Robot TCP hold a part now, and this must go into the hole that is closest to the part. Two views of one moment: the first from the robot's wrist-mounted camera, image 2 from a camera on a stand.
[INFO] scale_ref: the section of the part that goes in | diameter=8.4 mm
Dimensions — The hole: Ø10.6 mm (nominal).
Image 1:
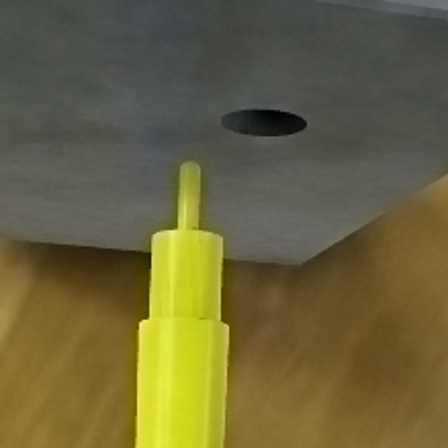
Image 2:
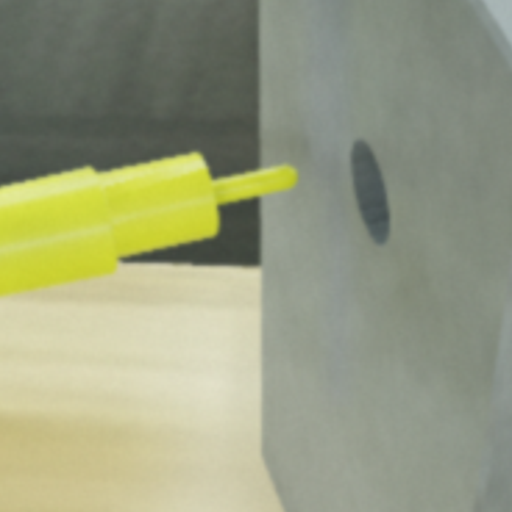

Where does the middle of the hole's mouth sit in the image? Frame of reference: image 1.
(263, 123)
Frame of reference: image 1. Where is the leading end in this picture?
(190, 161)
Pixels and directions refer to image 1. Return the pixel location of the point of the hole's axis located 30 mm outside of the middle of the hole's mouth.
(251, 368)
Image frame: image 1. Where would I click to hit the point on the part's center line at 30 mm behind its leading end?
(181, 405)
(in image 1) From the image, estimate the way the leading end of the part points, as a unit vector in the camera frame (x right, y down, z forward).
[0.03, -0.99, 0.15]
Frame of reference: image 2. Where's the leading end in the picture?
(297, 174)
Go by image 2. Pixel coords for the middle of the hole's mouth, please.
(370, 192)
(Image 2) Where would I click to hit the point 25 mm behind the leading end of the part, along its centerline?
(55, 227)
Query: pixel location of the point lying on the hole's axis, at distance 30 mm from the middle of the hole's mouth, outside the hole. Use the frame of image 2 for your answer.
(68, 262)
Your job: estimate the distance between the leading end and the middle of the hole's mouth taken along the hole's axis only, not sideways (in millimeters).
4.7 mm
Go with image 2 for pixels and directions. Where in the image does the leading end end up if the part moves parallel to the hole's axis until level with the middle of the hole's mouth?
(341, 164)
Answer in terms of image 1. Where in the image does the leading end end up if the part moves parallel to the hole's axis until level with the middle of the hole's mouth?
(192, 124)
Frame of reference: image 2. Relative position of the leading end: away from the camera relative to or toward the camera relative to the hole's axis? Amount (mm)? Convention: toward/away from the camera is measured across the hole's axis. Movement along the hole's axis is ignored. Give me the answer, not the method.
Away, 8.1 mm
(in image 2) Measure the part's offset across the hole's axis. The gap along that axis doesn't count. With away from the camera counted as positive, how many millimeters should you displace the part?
-8.1 mm
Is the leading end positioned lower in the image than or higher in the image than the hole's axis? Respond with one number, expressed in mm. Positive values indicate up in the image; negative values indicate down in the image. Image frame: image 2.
3.3
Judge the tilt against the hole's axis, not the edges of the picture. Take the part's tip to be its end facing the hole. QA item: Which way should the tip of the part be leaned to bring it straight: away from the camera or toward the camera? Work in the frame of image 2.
The tip should be leaned 2° toward the camera.
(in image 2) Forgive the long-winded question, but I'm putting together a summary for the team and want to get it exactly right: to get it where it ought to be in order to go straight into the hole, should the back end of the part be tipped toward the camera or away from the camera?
Away
